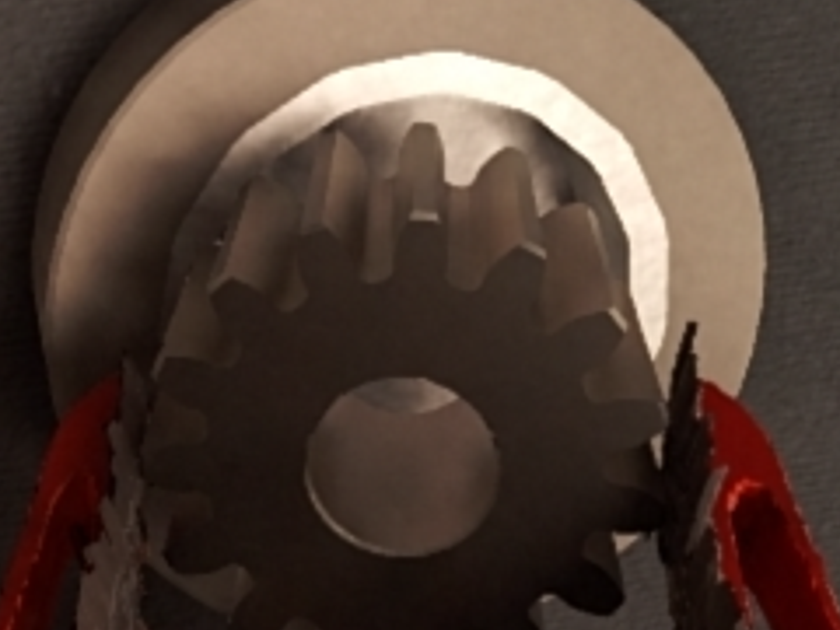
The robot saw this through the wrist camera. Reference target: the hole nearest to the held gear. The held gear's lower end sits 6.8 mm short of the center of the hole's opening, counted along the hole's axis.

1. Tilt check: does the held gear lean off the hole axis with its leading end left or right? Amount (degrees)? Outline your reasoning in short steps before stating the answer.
Leading end at [406, 338]
20 mm back along its center line: [403, 435]
If it were straight, that would be at [471, 432]
The difference has a component of 65.7 px left
At about 11.7 px/mm, that's 65.7 / 11.7 = 5.6 mm
Its back end leans asin(5.6 / 20) = 16° that way, so its leading end points right
So: right, 16 degrees
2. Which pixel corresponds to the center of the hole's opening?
[422, 310]
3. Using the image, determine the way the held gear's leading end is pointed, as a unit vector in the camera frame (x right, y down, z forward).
[0.07, -0.22, 0.97]
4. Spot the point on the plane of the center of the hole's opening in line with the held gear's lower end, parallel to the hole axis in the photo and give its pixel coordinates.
[387, 310]
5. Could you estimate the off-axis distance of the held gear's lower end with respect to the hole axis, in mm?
3.6 mm
